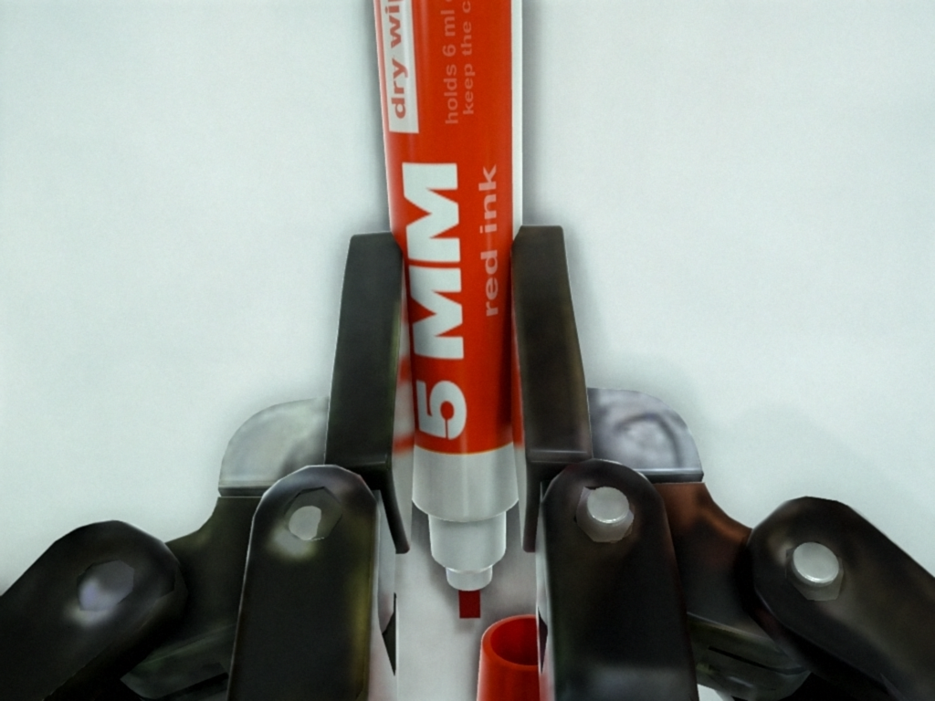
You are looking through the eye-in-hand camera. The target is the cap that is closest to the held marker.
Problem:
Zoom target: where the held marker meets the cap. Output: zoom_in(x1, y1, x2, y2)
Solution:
zoom_in(290, 341, 650, 701)
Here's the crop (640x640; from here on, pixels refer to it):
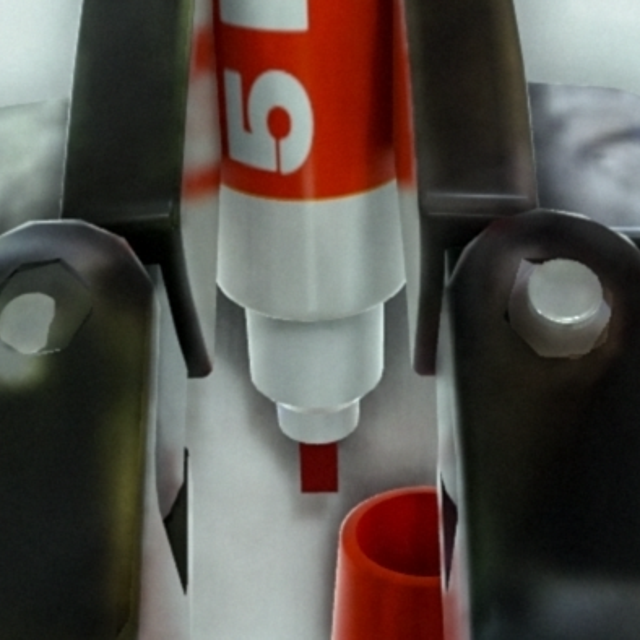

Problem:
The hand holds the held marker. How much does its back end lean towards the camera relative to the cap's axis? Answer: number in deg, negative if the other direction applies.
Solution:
4.3

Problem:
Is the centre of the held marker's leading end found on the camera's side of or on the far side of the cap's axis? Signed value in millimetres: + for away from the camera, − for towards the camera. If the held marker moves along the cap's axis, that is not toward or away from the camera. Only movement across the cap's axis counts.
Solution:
2.9

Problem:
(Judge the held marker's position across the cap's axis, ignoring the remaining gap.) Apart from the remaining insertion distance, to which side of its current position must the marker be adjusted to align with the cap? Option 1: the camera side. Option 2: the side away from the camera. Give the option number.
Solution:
1
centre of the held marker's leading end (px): x=320, y=482
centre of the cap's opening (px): x=426, y=533
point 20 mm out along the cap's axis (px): x=423, y=319
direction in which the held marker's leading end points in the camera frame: [0.03, 0.94, 0.34]
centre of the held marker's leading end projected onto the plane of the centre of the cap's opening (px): x=321, y=514
